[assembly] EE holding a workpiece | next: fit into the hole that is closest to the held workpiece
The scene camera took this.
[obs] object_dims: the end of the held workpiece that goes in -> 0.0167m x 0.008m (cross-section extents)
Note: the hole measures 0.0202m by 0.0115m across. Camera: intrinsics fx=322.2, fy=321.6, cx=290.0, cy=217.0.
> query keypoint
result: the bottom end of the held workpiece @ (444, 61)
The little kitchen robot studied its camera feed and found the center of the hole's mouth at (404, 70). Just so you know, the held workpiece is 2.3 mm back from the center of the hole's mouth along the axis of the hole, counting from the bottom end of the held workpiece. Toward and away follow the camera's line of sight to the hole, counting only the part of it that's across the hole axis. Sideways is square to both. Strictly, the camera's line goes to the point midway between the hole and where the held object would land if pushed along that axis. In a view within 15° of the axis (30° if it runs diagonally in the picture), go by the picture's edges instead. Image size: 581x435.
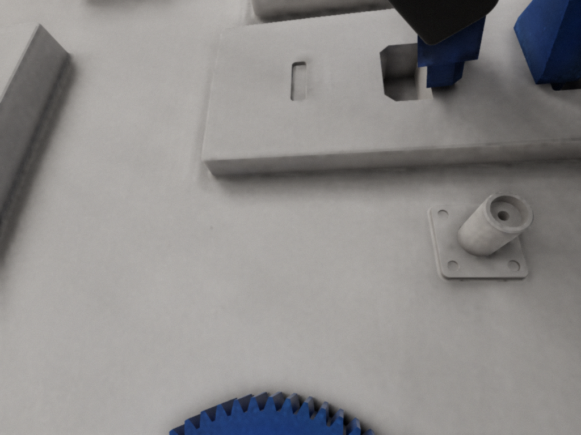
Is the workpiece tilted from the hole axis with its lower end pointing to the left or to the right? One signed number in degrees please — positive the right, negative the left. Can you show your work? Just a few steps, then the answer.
Lower end at (444, 61)
10 mm back along its center line: (447, 25)
If it were straight, that would be at (457, 24)
The difference has a component of 9.4 px to the left
At about 4.7 px/mm, that's 9.4 / 4.7 = 2.0 mm
Its top leans asin(2.0 / 10) = 12° that way, so its lower end points to the right
Answer: 12
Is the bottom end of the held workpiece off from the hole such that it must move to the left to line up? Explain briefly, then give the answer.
Lower end at (444, 61), hole at (404, 70)
Gap along the axis ≈ 2.3 mm
Pushed straight in, it lands at (441, 68)
Its miss has a component of 35.6 px to the right
Scale that way ≈ 3.98 px/mm
Offset = 35.6 / 3.98 = 8.9 mm
Answer: Yes
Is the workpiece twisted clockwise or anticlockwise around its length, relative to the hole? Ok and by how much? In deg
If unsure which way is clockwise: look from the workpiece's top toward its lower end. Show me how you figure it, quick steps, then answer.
Across its lower end, its midline runs from (427, 63) to (461, 59)
Matched to the hole, that would run from (427, 65) to (461, 57)
So it's rolled about 10° clockwise
Answer: Clockwise, 10 deg
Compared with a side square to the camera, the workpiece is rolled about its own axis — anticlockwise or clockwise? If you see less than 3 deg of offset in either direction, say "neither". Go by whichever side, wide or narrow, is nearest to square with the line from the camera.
neither
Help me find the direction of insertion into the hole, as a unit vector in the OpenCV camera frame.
[0.14, 0.39, 0.91]
